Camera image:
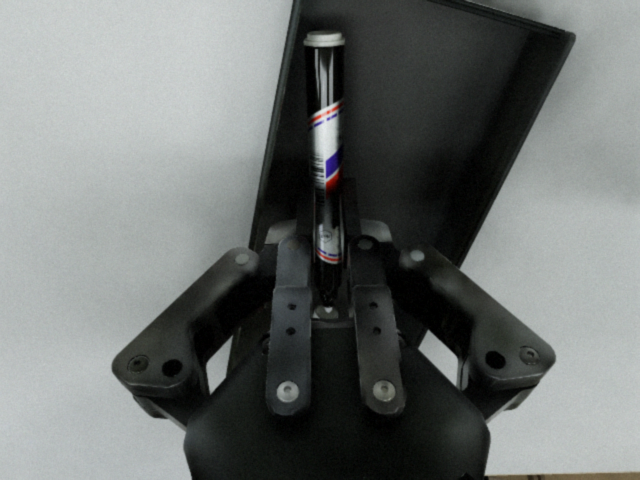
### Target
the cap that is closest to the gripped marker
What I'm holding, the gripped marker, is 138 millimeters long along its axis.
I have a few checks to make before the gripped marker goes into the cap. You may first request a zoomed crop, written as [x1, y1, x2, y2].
[290, 250, 390, 350]
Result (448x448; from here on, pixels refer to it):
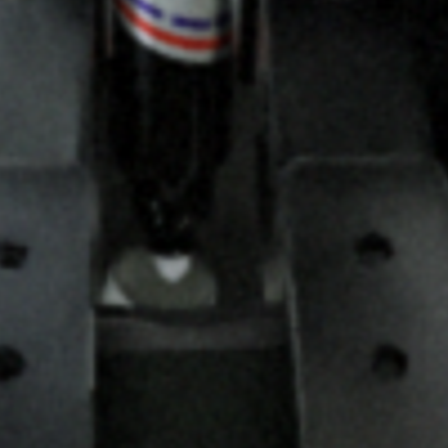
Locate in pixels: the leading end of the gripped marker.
(172, 278)
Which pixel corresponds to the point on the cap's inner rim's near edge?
(154, 307)
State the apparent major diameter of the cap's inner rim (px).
93
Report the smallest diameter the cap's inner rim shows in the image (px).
60
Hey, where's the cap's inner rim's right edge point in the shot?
(208, 292)
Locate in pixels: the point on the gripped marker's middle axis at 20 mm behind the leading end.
(170, 148)
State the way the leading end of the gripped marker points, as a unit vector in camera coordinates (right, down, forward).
[0.02, 0.84, 0.54]
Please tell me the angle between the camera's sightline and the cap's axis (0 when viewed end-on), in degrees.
50
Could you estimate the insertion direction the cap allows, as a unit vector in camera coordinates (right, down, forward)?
[-0.23, 0.82, 0.52]
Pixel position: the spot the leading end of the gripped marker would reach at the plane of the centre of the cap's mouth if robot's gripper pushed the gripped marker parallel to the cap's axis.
(163, 305)
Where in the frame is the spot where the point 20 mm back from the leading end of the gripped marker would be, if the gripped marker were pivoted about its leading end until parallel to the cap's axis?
(213, 152)
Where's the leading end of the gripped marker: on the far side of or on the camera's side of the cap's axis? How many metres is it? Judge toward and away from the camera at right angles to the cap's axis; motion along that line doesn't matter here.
0.0050 m to the camera's side
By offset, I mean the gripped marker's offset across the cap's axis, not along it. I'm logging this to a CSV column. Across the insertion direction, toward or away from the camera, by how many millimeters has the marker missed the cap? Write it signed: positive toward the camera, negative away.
5.0
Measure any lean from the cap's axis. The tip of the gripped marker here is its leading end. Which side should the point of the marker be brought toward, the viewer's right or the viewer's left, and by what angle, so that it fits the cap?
The viewer's left, 14°
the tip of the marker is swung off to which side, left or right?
right
